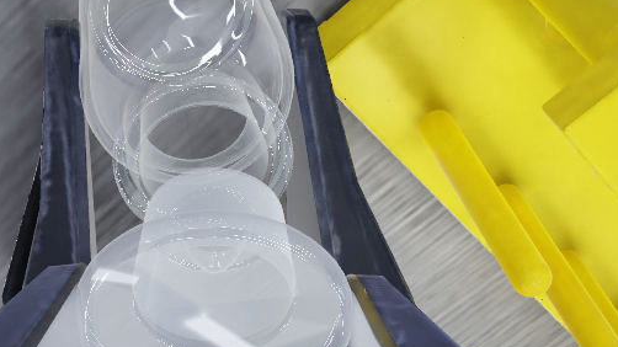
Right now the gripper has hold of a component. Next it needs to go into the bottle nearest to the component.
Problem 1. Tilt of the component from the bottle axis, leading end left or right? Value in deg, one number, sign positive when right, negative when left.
8.0
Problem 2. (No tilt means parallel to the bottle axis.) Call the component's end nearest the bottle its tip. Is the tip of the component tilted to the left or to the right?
The tip is tilted to the right.
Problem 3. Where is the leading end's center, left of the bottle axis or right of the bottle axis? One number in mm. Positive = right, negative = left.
0
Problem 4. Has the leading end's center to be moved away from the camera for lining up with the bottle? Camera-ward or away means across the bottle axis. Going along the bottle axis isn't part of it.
Yes
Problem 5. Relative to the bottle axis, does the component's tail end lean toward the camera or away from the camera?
Away
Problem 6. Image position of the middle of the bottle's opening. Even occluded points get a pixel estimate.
(204, 165)
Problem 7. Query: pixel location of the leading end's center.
(214, 221)
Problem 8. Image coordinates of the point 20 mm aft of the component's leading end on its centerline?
(213, 317)
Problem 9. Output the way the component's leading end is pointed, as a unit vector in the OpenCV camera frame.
[-0.01, -0.68, 0.74]
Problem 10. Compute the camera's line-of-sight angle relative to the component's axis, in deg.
41.8°
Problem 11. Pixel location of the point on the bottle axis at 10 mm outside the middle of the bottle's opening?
(210, 194)
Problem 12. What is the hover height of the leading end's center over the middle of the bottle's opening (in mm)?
30 mm
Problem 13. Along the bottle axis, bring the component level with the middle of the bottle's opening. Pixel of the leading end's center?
(195, 130)
